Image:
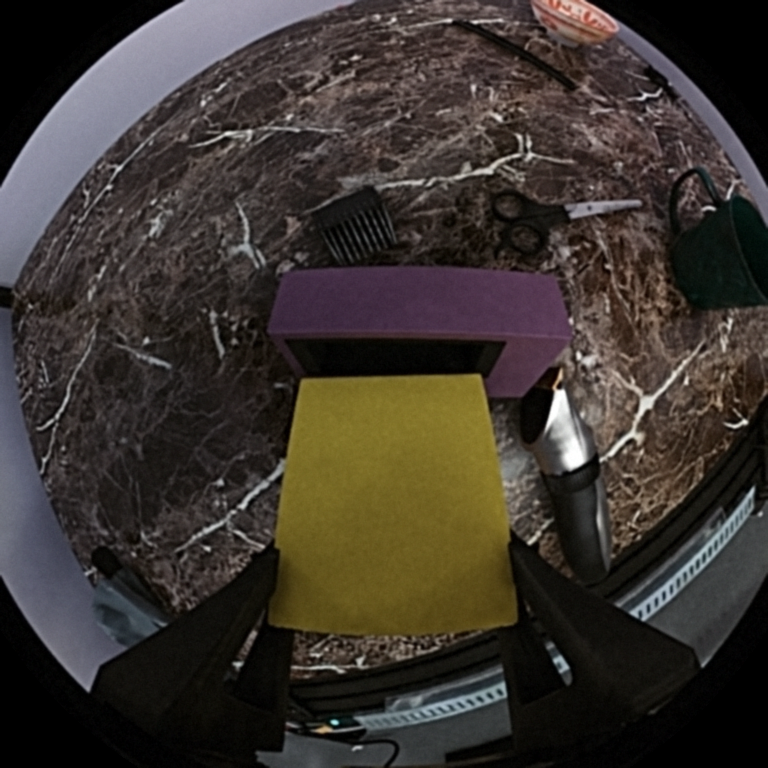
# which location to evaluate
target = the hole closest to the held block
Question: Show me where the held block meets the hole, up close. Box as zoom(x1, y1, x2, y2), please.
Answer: zoom(230, 280, 640, 690)
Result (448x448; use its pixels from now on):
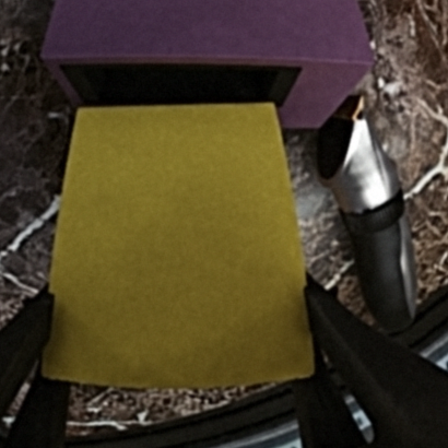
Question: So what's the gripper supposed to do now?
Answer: Tilt the held block's rear end 3° left and 15° away from the camera, pivoting on its leading end. Shift the held block 0.7 mm right and 3.5 mm towards the camera. Then slide it straight in.
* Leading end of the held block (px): [176, 126]
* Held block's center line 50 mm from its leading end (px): [177, 262]
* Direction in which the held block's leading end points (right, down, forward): [0.00, -0.79, 0.61]
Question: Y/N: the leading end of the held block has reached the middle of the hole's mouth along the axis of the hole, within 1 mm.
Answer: No
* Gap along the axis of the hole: 14.5 mm
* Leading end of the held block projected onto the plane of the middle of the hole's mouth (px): [177, 91]
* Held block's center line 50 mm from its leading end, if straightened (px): [169, 265]
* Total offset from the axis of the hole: 3.6 mm
